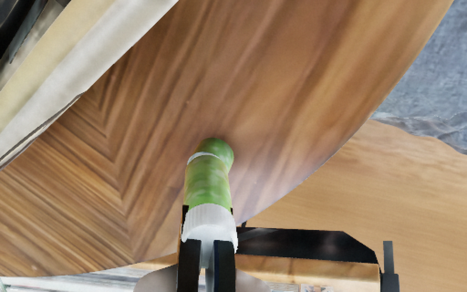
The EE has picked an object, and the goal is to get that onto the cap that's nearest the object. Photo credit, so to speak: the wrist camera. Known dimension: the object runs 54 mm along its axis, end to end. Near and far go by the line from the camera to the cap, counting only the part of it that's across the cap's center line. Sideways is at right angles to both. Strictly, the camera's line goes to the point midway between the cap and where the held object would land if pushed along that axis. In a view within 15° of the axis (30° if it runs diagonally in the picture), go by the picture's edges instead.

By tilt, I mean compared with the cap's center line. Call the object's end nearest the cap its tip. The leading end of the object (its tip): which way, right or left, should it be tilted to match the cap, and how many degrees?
Right, 13.1°
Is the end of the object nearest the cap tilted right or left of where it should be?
left
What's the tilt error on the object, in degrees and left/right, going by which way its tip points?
13.1° left
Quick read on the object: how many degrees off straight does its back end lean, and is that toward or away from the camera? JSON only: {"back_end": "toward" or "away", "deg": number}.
{"back_end": "toward", "deg": 13.1}
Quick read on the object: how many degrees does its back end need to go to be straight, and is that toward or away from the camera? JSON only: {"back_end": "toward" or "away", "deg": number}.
{"back_end": "away", "deg": 13.1}
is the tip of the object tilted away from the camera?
yes
